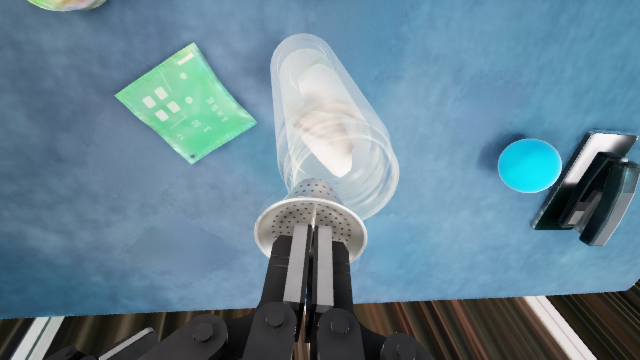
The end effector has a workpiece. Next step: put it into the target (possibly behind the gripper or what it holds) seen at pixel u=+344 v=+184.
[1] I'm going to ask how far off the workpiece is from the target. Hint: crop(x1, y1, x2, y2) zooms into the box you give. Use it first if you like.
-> crop(240, 50, 500, 310)
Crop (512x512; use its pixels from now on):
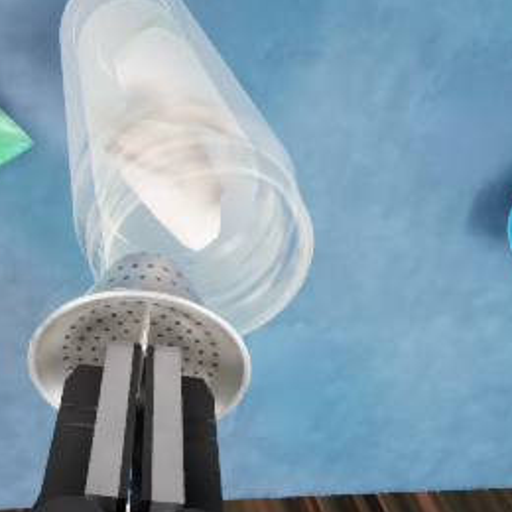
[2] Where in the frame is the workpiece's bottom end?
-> (146, 284)
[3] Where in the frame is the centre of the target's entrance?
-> (205, 264)
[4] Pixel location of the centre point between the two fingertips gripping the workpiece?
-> (136, 400)
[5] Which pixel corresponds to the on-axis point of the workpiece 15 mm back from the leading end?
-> (142, 330)
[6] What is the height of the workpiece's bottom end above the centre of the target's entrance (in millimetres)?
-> 5 mm
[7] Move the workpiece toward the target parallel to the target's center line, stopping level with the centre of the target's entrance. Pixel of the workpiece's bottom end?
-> (143, 272)
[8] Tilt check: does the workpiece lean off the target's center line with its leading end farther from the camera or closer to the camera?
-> Closer
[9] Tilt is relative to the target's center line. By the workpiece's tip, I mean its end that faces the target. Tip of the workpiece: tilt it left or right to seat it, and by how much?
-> Left by 12°
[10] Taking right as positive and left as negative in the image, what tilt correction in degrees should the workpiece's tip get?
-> -12°
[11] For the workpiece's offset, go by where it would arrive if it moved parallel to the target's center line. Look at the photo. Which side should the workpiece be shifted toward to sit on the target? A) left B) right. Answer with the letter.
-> B
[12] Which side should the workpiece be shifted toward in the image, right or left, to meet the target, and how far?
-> Right, 15 mm
